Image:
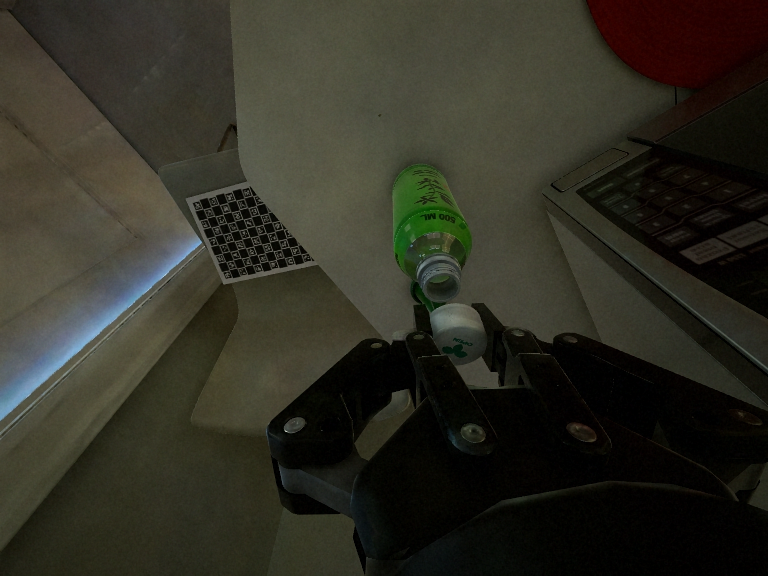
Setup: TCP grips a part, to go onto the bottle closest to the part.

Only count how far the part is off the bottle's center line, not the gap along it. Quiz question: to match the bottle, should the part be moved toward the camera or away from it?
Away from it
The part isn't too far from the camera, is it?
No, it isn't.
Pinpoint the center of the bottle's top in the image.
[442, 288]
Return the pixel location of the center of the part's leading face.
[452, 323]
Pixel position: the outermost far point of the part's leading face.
[456, 342]
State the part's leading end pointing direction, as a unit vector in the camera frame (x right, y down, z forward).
[0.02, -0.59, 0.81]
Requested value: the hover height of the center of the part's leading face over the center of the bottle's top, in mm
43 mm
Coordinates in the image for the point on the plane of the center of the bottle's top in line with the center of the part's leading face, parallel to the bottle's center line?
[441, 278]
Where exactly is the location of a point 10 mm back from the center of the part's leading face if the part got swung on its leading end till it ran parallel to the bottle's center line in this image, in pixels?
[455, 337]
